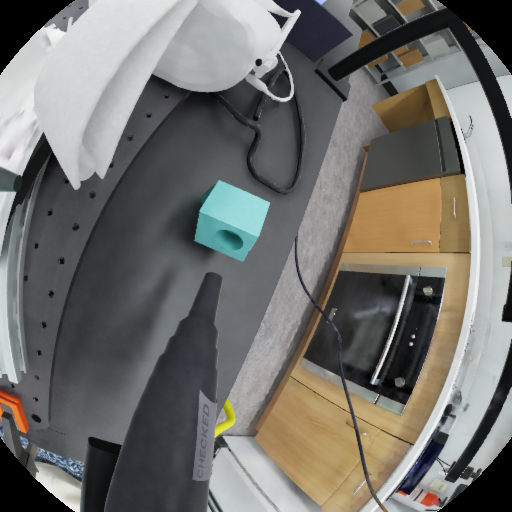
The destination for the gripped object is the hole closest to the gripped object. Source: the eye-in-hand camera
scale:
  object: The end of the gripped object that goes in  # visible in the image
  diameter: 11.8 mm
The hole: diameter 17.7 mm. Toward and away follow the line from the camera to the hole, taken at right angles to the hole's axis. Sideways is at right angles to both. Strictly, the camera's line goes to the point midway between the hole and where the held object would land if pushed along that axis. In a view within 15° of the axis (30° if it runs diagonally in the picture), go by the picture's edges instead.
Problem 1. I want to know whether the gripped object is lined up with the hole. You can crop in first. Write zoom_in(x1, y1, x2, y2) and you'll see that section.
zoom_in(160, 210, 310, 360)
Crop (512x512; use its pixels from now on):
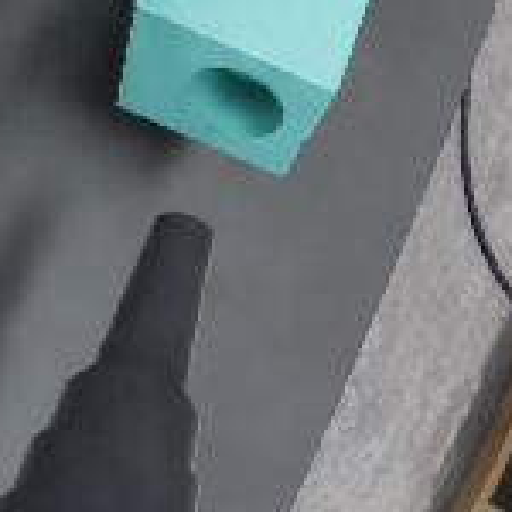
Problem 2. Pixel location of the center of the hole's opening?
[234, 103]
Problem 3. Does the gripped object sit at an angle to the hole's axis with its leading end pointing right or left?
left
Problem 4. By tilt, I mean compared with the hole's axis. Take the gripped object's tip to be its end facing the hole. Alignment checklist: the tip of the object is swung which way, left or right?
left
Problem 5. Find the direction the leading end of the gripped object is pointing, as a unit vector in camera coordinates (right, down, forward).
[0.14, -0.77, 0.62]
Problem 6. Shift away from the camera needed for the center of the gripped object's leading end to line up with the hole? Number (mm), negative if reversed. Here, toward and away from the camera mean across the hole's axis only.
-4
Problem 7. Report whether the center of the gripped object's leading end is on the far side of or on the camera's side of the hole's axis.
far side
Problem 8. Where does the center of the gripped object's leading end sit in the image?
[183, 230]
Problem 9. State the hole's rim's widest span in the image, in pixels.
104
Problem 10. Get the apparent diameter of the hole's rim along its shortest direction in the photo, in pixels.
60
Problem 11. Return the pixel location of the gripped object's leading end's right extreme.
[214, 241]
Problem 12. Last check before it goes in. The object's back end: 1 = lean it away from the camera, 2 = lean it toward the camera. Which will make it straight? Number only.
1
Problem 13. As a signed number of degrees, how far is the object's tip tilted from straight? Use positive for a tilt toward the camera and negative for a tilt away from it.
-6°
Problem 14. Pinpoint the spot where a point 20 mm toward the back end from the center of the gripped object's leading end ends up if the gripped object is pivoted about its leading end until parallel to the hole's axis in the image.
[137, 345]
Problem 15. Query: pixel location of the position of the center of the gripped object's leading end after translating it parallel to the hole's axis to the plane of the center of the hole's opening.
[231, 117]
